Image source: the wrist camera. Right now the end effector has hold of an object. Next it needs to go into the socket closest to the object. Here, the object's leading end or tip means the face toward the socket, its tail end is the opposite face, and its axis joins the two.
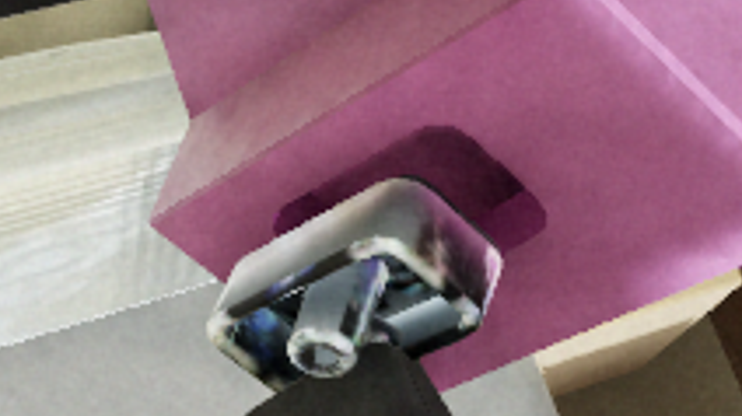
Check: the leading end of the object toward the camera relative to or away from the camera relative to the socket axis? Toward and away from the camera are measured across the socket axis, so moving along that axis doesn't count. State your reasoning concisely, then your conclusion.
Leading end at [364, 257], socket at [407, 223]
Gap along the axis ≈ 6.3 mm
Pushed straight in, it lands at [384, 192]
Its miss has a component of 22.7 px toward the camera
Scale that way ≈ 9.15 px/mm
Offset = 22.7 / 9.15 = 2.5 mm
Final answer: toward

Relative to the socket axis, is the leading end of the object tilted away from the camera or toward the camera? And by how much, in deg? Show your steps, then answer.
Leading end at [364, 257]
10 mm back along its center line: [334, 370]
If it were straight, that would be at [330, 369]
The difference has a component of 0.6 px away from the camera
At about 8.93 px/mm, that's 0.6 / 8.93 = 0.1 mm
Its tail end leans asin(0.1 / 10) = 1° that way, so its leading end points toward the camera
Final answer: toward, 1 degree

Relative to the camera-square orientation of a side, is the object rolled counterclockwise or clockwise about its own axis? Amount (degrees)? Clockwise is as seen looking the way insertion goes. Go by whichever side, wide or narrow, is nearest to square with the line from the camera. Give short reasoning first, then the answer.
Across its leading end, its midline runs from [308, 210] to [419, 301]
Square to the camera, that would run from [287, 236] to [442, 278]
So it's rolled about 35° clockwise
Final answer: clockwise, 35 degrees

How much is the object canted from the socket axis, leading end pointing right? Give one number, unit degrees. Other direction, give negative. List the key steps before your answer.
Leading end at [364, 257]
10 mm back along its center line: [334, 370]
If it were straight, that would be at [330, 369]
The difference has a component of 3.7 px right
At about 15.24 px/mm, that's 3.7 / 15.24 = 0.2 mm
Its tail end leans asin(0.2 / 10) = 1° that way, so its leading end points left
Final answer: -1

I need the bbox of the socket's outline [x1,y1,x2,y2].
[255, 113, 569, 318]

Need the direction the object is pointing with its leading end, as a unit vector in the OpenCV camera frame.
[0.22, -0.73, 0.65]
